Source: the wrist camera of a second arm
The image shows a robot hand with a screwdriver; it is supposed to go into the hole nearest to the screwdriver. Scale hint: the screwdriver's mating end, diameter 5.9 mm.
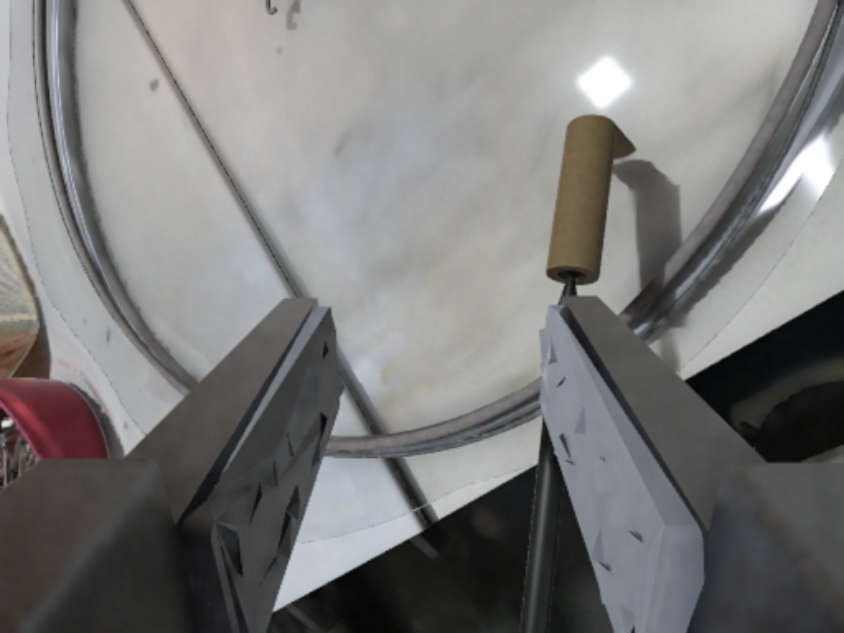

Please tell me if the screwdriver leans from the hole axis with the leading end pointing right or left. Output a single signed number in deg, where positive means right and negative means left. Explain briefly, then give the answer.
Leading end at (571, 277)
50 mm back along its center line: (548, 498)
If it were straight, that would be at (541, 500)
The difference has a component of 6.3 px right
At about 4.85 px/mm, that's 6.3 / 4.85 = 1.3 mm
Its tail end leans asin(1.3 / 50) = 1° that way, so its leading end points left
=> -1
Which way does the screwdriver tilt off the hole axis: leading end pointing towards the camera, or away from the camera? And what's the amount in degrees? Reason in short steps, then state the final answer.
If it were straight, the screwdriver would be seen about 69° from end-on
It's seen about 77° from end-on
Its tail end leans 77 - 69 = 8° away from the camera, so its leading end points towards the camera
=> towards, 8°
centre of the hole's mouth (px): (572, 275)
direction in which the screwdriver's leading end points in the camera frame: [0.13, -0.98, 0.12]
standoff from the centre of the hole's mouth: 1.0 mm
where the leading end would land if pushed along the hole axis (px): (571, 272)
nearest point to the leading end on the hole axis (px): (571, 280)
